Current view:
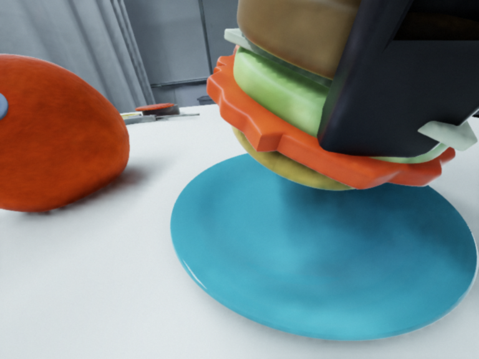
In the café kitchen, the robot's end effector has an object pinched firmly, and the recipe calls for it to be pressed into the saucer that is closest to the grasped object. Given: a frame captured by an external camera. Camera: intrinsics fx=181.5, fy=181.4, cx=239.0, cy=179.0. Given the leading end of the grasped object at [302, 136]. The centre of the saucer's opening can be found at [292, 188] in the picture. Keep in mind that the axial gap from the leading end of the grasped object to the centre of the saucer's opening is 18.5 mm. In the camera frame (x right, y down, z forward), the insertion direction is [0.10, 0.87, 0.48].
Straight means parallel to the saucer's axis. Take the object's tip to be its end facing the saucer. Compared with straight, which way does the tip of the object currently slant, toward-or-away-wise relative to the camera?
Away from the camera
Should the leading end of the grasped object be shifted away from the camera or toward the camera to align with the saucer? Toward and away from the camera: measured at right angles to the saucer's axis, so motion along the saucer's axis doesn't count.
Toward
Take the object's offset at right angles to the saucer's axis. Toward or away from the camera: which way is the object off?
Away from the camera
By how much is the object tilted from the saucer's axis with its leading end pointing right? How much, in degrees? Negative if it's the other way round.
-19
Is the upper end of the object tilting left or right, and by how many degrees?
Right, 19 degrees
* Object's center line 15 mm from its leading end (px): [319, 101]
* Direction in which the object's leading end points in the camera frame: [-0.16, 0.66, 0.74]
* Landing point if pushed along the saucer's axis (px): [299, 175]
